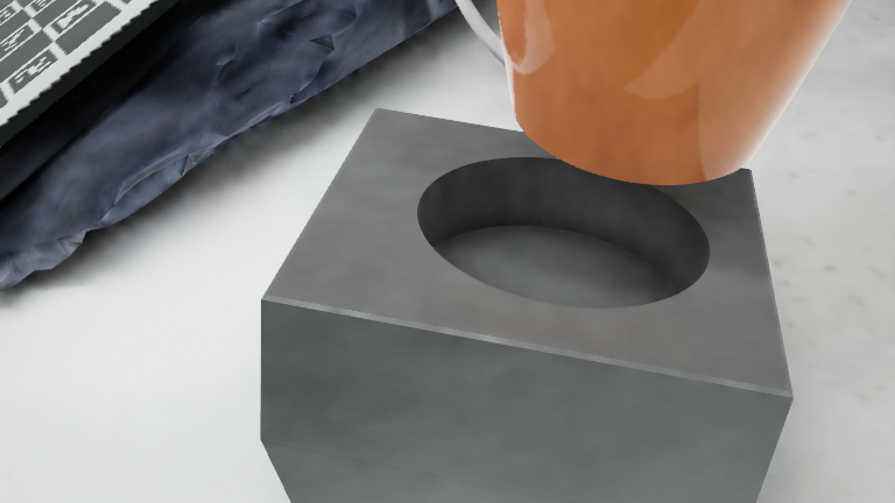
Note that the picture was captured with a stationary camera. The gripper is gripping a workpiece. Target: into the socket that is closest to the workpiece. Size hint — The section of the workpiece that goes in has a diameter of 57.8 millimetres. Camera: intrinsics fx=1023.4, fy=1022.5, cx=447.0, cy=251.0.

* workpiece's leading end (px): [633, 120]
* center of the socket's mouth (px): [563, 223]
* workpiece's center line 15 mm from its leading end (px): [648, 52]
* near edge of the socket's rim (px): [543, 302]
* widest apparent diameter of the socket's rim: 295 px
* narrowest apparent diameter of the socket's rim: 143 px
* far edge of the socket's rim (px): [577, 162]
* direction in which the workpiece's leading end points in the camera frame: [-0.08, 0.80, 0.60]
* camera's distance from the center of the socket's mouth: 20.8 cm
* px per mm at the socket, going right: 5.0
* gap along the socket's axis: 19.7 mm
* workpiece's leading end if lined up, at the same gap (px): [579, 135]

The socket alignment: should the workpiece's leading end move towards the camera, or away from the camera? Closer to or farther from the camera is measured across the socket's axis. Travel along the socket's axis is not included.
towards

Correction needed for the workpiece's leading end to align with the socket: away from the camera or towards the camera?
towards

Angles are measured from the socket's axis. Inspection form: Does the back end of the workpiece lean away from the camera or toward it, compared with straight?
The back end leans 5.2° toward the camera.

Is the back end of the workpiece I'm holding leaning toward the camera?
Yes.

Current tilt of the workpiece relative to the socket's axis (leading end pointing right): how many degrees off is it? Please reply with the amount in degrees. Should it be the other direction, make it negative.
0.2
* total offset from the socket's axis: 15.3 mm
